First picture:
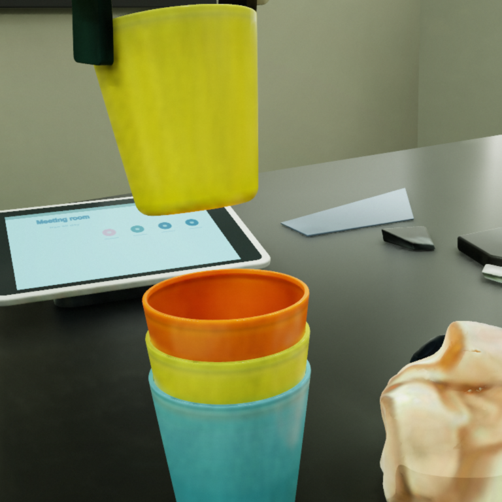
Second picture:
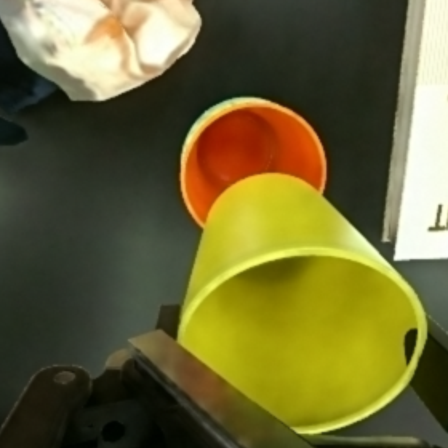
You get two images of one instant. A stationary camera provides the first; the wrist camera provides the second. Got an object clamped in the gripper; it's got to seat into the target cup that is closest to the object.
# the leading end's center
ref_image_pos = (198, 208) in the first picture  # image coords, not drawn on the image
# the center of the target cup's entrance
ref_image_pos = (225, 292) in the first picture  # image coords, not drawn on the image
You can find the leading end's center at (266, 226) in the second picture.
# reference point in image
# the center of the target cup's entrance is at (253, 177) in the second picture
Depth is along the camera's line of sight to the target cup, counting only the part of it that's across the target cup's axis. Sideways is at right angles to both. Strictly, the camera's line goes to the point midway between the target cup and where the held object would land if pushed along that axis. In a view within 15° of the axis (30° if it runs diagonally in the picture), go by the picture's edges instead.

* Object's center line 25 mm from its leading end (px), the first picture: (191, 155)
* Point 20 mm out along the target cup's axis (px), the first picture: (223, 250)
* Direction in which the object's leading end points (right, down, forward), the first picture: [0.14, 0.98, 0.12]
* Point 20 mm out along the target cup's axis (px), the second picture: (259, 187)
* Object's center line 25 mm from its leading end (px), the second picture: (273, 254)
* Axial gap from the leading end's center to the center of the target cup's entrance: 38.3 mm
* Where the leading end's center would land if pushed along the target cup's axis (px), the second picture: (254, 203)
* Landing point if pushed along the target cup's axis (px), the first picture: (203, 286)

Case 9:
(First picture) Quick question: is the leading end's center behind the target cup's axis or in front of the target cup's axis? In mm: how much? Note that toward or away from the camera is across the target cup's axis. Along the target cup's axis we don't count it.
9.8 mm behind

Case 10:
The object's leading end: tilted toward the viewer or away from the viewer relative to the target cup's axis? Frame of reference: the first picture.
Toward
